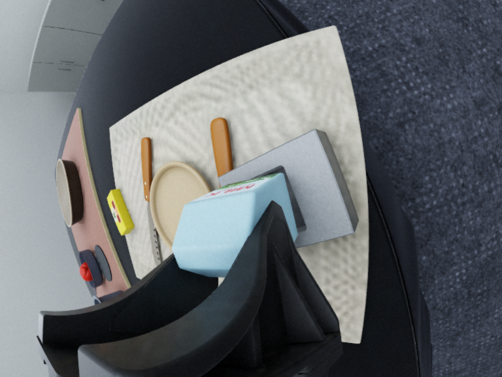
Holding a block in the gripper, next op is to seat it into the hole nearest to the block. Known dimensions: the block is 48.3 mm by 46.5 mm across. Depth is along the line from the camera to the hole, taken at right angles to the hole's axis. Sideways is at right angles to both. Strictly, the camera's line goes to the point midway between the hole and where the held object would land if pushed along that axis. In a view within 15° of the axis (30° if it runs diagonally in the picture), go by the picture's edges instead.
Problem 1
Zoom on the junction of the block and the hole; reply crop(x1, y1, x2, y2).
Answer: crop(140, 110, 350, 320)
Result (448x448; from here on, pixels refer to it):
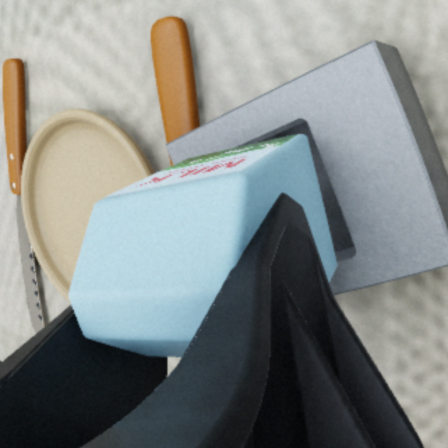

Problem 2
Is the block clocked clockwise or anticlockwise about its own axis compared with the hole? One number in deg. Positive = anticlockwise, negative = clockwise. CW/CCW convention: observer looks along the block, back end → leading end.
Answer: -10

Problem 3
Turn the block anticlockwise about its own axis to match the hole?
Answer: yes

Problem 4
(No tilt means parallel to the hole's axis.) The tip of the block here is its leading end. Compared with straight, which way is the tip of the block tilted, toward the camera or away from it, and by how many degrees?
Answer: Away from the camera, 6°

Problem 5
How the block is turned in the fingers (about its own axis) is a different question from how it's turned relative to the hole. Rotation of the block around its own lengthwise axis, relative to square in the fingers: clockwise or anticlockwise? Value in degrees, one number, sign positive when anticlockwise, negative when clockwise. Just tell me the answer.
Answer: -10

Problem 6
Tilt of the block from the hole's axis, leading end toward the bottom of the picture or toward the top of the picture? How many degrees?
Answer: up, 8°

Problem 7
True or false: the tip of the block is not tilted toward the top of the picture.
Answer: False
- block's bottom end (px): [261, 212]
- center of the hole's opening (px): [273, 207]
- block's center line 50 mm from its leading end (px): [196, 271]
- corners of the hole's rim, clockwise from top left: [198, 163], [304, 115], [358, 256], [245, 285]
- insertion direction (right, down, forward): [0.53, -0.15, 0.84]
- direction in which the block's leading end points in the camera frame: [0.38, -0.23, 0.89]
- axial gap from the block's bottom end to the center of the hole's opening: 8.3 mm
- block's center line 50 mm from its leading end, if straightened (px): [170, 254]
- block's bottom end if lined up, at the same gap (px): [262, 212]
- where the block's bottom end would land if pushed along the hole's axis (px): [272, 206]
